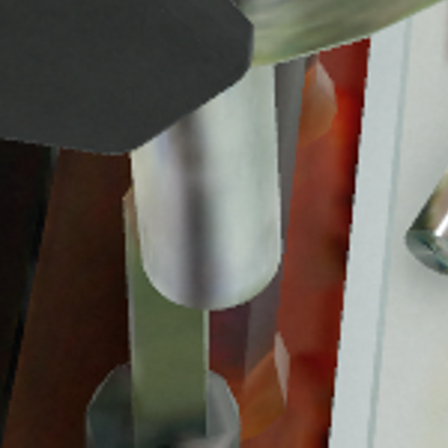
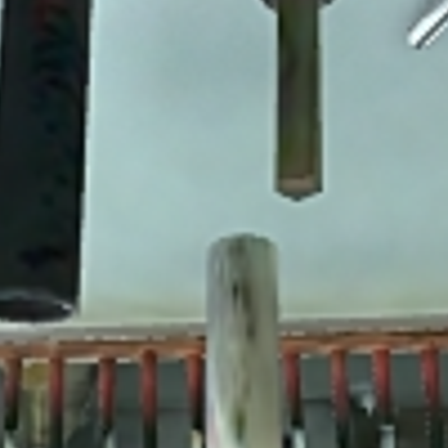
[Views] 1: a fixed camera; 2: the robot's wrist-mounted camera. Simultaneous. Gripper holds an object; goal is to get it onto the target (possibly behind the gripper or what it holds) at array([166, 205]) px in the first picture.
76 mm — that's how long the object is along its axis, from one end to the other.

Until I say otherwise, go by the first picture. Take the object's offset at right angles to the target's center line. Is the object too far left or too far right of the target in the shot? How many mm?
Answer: Right, 4 mm

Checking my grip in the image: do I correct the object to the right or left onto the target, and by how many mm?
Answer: Left, 4 mm

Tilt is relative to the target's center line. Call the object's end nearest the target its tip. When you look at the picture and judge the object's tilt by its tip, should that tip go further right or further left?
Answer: The tip should go further left.

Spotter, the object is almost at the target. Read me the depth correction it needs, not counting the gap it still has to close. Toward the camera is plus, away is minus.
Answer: -10 mm
